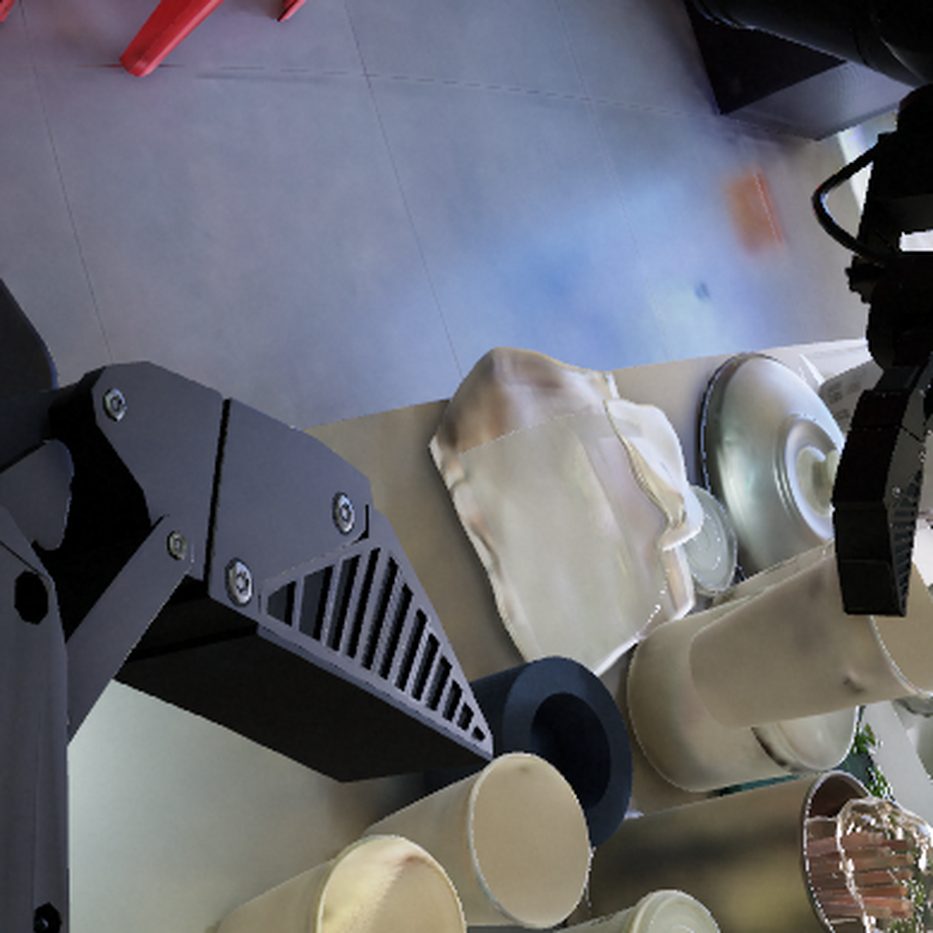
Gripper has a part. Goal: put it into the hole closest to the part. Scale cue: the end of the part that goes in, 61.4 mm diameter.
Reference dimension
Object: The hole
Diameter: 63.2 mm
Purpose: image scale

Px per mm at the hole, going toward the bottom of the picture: 1.9

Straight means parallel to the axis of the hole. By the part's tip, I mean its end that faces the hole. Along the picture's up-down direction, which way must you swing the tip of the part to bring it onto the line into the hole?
Upward
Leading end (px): [721, 679]

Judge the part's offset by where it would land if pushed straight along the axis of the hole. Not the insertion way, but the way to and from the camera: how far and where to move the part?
5.4 mm closer to the camera

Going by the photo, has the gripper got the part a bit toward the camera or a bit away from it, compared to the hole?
A bit away from the camera, 5.4 mm.
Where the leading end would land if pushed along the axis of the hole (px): [570, 719]

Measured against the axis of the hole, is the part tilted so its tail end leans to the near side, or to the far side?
Far side
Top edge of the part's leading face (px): [704, 627]

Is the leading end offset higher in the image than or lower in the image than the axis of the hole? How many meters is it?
Higher, 0.0165 m

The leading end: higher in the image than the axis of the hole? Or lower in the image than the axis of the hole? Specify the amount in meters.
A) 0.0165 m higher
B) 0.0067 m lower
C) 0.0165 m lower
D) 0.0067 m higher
A
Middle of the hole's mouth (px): [571, 751]
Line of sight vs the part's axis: 60°
